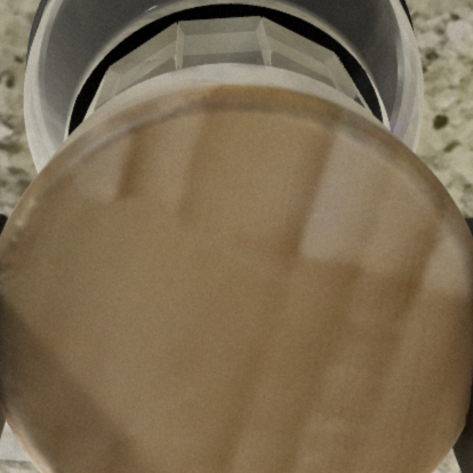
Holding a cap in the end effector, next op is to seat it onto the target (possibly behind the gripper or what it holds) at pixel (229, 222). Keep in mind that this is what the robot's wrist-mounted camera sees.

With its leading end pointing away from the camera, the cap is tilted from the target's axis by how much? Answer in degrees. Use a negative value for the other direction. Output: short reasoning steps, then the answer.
If it were straight, the cap would be seen about 26° from end-on
It's seen about 18° from end-on
Its rear end leans 26 - 18 = 8° closer to the camera, so its leading end points farther from the camera
=> 8
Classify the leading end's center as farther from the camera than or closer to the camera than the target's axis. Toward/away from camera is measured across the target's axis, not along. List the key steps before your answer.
Leading end at [227, 271], target at [229, 222]
Gap along the axis ≈ 5.7 mm
Pushed straight on, it lands at [226, 251]
Its miss has a component of 28.7 px farther from the camera
Scale that way ≈ 7.41 px/mm
Offset = 28.7 / 7.41 = 3.9 mm
=> Farther
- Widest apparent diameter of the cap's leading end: 417 px
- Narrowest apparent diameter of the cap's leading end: 394 px
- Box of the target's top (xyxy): [58, 52, 403, 370]
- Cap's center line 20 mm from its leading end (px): [231, 333]
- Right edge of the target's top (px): [408, 209]
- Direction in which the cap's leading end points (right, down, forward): [0.07, -0.26, 0.96]
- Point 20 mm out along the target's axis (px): [235, 296]
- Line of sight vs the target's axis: 23°
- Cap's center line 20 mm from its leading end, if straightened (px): [233, 357]
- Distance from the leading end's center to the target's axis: 3.9 mm
